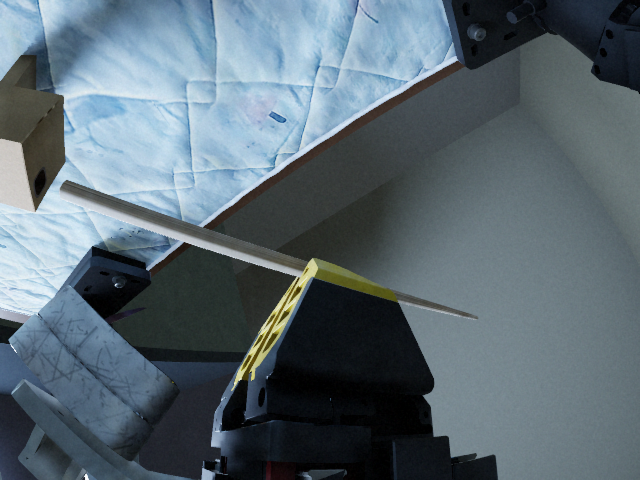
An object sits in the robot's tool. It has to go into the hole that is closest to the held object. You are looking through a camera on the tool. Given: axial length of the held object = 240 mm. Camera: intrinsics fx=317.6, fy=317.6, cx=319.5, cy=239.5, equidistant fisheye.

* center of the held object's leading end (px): (62, 188)
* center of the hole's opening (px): (40, 182)
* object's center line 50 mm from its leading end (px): (165, 225)
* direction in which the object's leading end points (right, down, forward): [-0.88, -0.30, -0.37]
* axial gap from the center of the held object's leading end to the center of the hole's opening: 14 mm
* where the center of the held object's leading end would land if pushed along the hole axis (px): (36, 182)
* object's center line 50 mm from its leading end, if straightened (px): (168, 215)
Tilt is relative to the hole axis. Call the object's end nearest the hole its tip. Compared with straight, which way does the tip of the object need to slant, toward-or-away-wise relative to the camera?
Toward the camera
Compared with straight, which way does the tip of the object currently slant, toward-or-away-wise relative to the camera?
Away from the camera
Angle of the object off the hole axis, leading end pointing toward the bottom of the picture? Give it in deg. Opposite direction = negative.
-5
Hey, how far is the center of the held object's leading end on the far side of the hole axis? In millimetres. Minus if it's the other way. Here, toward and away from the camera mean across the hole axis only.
-4
